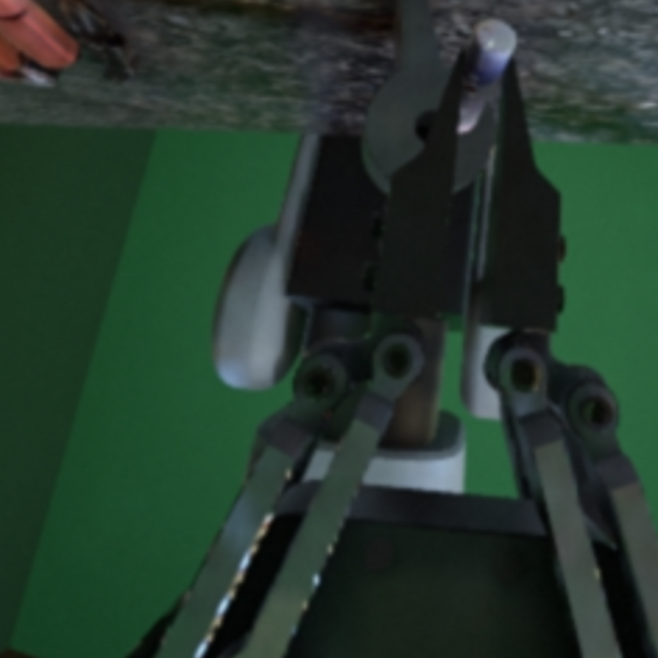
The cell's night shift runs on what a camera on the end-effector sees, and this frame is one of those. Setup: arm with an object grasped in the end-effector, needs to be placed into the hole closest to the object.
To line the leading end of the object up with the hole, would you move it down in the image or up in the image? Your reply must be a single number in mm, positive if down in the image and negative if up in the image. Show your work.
Leading end at (458, 117), hole at (431, 126)
Gap along the axis ≈ 41.1 mm
Pushed straight in, it lands at (437, 143)
Its miss has a component of 16.3 px down in the image
Scale that way ≈ 2.8 px/mm
Offset = 16.3 / 2.8 = 5.8 mm
Answer: -5.8
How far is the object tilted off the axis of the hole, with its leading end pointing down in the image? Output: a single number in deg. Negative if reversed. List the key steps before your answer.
Leading end at (458, 117)
30 mm back along its center line: (480, 67)
If it were straight, that would be at (479, 89)
The difference has a component of 22.7 px up in the image
At about 3.96 px/mm, that's 22.7 / 3.96 = 5.7 mm
Its tail end leans asin(5.7 / 30) = 11° that way, so its leading end points down in the image
Answer: 11
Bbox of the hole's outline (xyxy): [414, 109, 449, 143]
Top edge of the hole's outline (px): (432, 109)
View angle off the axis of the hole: 14°
